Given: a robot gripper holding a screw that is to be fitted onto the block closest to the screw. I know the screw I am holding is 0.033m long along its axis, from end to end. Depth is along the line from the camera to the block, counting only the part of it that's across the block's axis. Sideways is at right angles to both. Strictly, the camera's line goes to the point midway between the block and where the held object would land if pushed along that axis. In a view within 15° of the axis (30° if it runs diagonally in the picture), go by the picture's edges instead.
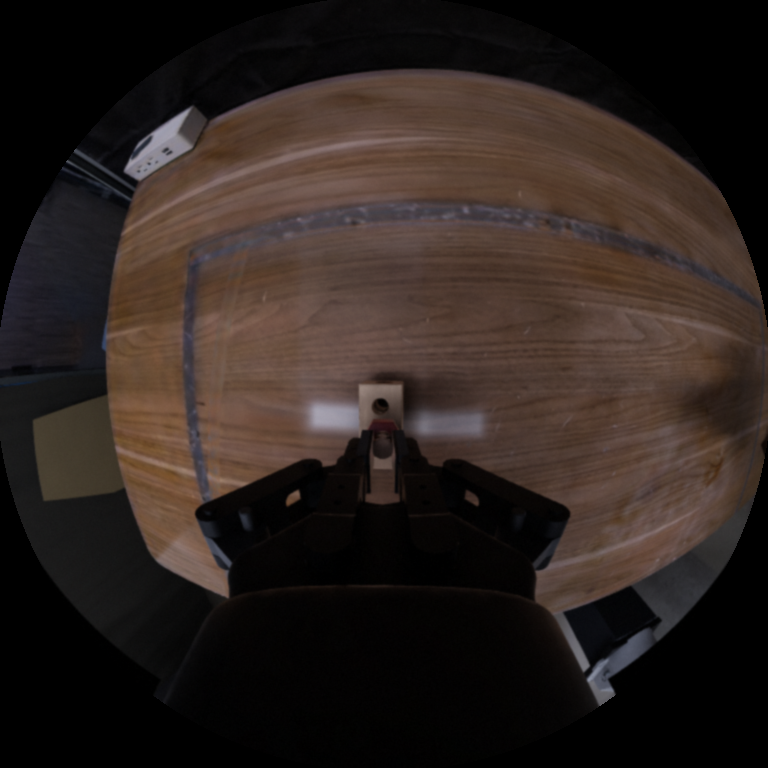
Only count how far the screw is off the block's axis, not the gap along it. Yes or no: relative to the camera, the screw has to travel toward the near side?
Yes
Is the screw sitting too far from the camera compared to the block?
Yes
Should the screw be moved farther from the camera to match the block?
No
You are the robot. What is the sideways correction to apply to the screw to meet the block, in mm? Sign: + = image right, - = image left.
-3.3 mm
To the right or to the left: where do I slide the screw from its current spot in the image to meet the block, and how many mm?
To the left, 3.3 mm
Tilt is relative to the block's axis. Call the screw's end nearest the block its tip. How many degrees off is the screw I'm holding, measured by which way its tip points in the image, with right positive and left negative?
-5°
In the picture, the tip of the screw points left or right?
left
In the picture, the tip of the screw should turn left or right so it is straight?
right
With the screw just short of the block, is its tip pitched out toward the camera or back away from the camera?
Back away from the camera
